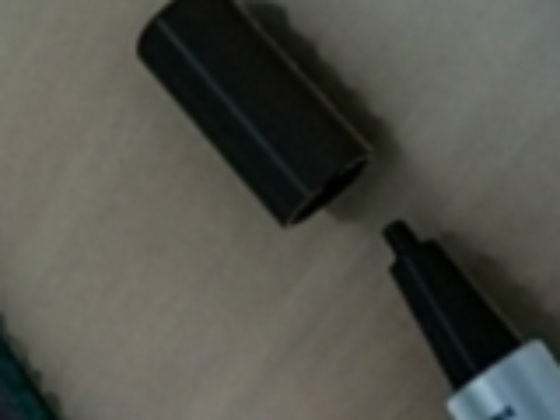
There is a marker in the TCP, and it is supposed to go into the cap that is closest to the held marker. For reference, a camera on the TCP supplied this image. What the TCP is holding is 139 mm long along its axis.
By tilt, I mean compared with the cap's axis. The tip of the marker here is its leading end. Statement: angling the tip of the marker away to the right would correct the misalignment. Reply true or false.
false
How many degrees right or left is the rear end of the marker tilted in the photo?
6.6° left.
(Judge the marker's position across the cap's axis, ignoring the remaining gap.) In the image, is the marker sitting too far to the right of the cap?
Yes
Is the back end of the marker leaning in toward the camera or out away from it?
toward
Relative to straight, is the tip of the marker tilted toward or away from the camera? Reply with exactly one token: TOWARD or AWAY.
AWAY
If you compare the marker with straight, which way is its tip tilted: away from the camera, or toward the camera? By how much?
Away from the camera, 11.4 degrees
